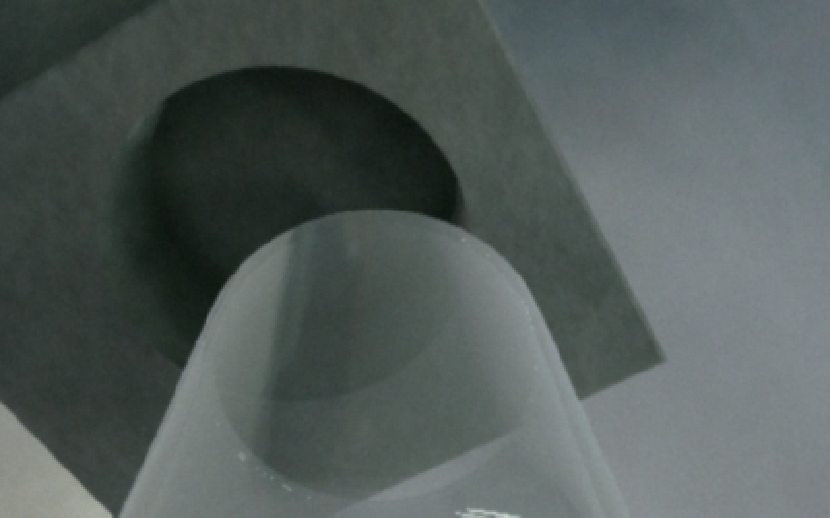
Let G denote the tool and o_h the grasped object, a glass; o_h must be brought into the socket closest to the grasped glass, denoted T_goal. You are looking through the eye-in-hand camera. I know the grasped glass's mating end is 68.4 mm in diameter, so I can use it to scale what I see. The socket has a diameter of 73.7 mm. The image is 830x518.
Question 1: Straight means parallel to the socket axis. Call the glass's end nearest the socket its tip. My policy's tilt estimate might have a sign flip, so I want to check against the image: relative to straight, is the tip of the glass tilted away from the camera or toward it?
The tip is tilted away from the camera.
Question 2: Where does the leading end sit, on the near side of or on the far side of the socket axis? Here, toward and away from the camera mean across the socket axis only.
far side
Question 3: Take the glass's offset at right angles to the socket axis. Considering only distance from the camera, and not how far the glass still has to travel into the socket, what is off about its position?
It is too far from the camera
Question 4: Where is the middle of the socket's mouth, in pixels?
(286, 249)
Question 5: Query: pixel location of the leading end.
(376, 370)
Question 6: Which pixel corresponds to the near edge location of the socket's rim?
(306, 68)
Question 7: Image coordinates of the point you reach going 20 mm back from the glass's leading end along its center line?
(376, 433)
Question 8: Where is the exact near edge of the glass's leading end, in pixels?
(403, 210)
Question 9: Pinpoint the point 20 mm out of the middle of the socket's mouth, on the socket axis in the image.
(271, 301)
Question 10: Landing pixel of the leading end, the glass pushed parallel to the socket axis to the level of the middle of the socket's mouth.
(377, 340)
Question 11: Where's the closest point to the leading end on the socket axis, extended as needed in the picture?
(279, 275)
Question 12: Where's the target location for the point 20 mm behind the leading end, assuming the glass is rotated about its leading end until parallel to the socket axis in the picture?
(374, 438)
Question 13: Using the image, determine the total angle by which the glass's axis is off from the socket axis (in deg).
3.3 degrees
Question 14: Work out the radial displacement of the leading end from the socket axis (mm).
28 mm
